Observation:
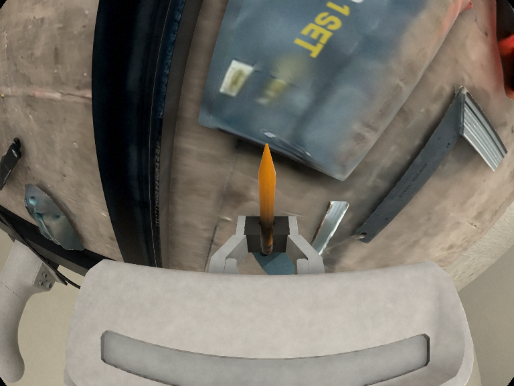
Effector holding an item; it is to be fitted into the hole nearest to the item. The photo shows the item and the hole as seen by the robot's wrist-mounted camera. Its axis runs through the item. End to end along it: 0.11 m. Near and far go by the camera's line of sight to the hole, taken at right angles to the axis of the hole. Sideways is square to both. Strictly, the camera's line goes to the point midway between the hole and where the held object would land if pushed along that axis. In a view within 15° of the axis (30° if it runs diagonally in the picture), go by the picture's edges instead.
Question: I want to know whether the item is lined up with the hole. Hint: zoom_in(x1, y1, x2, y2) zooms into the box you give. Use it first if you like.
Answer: zoom_in(210, 200, 310, 300)
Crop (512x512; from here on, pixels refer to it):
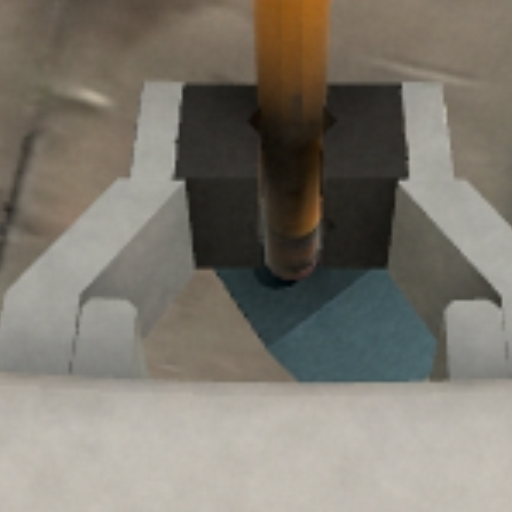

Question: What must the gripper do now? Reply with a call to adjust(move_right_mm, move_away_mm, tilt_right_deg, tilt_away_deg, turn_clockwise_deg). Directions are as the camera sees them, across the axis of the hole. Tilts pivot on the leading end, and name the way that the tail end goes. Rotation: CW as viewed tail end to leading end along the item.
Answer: adjust(-0.9, 3.6, -14, 24, 0)

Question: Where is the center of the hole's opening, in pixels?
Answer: (283, 260)

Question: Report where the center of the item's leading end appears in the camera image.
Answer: (291, 260)

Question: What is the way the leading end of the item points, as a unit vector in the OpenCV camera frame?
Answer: [0.04, 0.61, 0.80]

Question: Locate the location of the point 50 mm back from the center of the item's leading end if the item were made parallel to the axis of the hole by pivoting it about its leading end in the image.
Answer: (131, 62)

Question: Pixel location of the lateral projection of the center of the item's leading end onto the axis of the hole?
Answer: (276, 251)

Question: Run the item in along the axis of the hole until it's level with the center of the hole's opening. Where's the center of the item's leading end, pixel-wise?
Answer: (298, 269)
